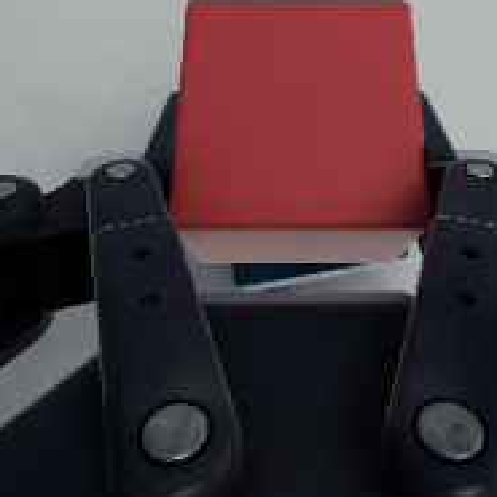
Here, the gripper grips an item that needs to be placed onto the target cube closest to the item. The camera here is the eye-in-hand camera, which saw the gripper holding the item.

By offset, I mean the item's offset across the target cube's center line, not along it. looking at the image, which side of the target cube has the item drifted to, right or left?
left
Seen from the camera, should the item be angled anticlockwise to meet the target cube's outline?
Yes
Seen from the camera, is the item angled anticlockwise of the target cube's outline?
No
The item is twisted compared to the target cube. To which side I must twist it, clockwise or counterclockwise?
Counterclockwise
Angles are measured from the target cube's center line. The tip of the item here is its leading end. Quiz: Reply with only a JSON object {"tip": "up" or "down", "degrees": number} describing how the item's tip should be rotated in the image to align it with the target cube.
{"tip": "up", "degrees": 3.8}
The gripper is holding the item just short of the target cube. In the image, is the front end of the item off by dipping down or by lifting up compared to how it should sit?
down
